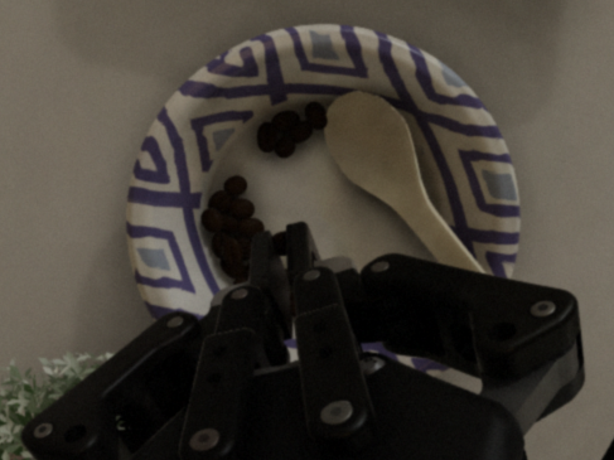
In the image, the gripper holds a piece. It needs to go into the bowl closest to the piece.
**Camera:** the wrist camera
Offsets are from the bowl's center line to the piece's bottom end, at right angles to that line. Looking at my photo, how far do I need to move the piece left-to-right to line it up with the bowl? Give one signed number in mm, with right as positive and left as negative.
+17.0 mm

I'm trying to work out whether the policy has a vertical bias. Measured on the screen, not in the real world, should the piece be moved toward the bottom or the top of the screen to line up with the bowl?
Top

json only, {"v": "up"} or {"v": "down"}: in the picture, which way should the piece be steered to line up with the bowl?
{"v": "up"}

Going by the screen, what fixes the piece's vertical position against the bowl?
Bring it higher

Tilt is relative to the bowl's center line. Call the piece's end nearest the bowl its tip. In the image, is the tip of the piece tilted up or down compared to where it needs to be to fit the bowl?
up

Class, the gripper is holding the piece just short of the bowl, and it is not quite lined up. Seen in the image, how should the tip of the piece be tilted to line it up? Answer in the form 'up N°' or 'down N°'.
down 16°
